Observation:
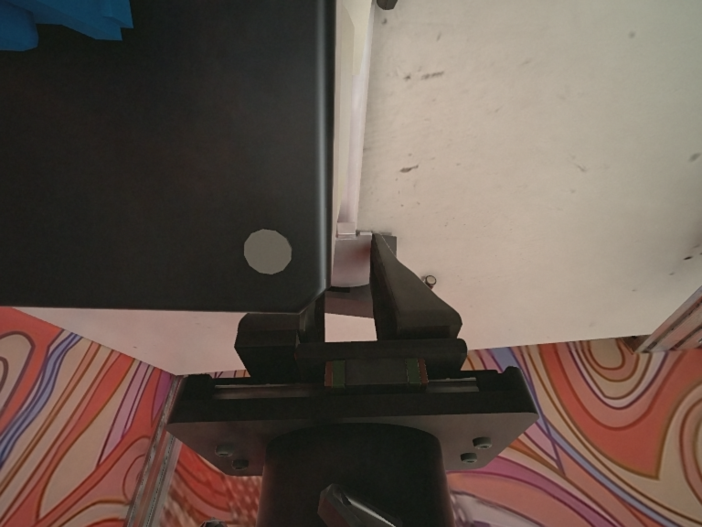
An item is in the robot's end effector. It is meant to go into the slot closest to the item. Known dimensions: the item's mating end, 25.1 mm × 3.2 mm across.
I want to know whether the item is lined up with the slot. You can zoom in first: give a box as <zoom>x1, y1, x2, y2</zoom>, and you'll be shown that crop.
<zoom>270, 180, 420, 330</zoom>
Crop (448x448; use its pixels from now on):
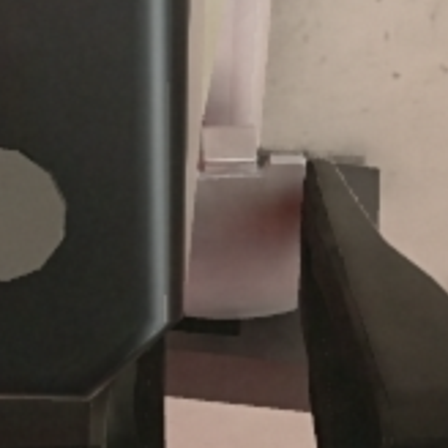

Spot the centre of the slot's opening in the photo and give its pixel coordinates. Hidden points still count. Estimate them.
(178, 319)

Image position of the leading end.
(239, 313)

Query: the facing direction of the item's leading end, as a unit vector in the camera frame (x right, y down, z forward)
[0.02, 0.47, 0.88]

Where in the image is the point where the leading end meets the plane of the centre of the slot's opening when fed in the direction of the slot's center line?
(239, 316)

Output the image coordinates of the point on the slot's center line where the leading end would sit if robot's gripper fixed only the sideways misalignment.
(178, 316)

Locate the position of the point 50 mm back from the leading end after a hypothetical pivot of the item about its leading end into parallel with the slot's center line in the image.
(255, 169)

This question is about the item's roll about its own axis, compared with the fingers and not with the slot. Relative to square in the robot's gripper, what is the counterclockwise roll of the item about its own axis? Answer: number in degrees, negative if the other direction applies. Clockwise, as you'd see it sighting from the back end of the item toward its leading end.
1

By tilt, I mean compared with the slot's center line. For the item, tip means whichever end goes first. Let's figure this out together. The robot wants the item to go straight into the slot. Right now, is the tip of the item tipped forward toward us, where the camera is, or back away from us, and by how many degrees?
Back away from us, 7 degrees.

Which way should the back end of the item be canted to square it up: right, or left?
It should be canted right.

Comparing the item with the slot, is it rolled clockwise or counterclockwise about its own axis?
Counterclockwise

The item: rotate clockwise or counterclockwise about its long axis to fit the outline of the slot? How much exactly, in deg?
Clockwise, 8 deg
